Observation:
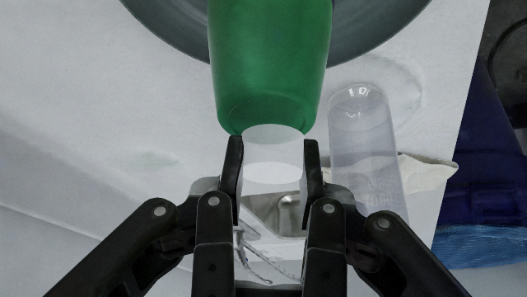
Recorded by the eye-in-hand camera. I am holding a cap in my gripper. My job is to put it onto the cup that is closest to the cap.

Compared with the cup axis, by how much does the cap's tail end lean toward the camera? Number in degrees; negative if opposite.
-5

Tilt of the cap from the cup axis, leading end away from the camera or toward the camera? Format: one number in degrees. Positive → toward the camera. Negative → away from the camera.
5

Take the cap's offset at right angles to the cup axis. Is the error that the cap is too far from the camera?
No

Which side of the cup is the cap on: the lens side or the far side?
the lens side

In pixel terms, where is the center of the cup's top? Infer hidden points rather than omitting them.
[266, 120]

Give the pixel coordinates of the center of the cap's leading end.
[272, 138]

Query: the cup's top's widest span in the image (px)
99 px

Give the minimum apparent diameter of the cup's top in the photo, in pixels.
54 px

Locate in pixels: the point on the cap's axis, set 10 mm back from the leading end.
[271, 158]

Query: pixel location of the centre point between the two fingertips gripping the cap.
[272, 151]

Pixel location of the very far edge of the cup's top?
[266, 144]

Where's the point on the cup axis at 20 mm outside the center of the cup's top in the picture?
[265, 155]

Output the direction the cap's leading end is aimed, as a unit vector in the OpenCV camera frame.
[0.05, -0.92, 0.39]

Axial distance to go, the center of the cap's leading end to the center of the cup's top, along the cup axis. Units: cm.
1.8 cm

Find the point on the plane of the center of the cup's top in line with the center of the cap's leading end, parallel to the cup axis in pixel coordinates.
[273, 107]
